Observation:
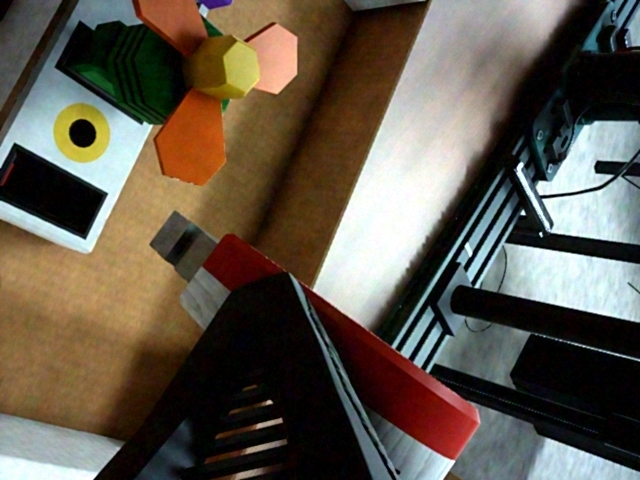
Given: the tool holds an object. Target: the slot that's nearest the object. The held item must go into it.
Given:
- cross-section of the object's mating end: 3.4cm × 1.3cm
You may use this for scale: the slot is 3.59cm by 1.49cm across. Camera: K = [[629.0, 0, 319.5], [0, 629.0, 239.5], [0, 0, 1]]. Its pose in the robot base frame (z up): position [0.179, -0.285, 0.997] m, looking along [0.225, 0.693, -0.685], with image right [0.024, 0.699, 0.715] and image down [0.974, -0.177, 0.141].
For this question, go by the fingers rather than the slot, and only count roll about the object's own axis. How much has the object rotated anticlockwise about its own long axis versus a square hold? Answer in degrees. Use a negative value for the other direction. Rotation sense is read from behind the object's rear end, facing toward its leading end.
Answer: +12
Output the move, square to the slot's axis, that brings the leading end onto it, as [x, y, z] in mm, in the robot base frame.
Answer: [-11.8, -9.1, 0.0]
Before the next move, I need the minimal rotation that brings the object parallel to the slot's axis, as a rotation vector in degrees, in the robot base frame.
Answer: [-11, -10, 0]
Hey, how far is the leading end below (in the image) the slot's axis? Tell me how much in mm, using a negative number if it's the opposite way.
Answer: +7.7
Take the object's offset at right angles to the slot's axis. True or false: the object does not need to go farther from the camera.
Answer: True
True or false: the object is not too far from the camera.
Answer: False
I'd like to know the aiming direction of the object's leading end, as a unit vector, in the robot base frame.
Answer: [-0.18, 0.18, -0.97]
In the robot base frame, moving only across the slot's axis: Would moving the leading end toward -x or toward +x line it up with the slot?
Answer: -x
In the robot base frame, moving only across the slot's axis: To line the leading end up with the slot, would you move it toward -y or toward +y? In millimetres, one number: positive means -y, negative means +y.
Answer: +9.1
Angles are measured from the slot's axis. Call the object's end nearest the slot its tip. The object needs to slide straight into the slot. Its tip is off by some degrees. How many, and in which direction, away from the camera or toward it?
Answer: 6 degrees, away from the camera.
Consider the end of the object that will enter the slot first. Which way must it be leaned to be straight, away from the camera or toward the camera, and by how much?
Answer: Toward the camera, 6°
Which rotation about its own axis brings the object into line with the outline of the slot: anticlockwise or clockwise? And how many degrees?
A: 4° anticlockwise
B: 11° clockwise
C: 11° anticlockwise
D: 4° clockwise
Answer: A
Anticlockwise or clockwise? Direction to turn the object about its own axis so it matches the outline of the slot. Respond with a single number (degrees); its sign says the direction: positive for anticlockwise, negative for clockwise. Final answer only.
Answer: +4
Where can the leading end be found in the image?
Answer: (199, 251)
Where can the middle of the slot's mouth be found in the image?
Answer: (51, 193)
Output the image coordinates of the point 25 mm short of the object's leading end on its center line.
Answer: (236, 282)
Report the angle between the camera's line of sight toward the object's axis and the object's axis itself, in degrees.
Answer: 33
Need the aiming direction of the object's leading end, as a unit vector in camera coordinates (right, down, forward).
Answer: [-0.57, -0.34, 0.75]
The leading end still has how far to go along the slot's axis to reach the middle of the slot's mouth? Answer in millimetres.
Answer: 86.2 mm
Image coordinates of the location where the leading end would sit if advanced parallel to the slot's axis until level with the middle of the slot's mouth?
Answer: (77, 219)
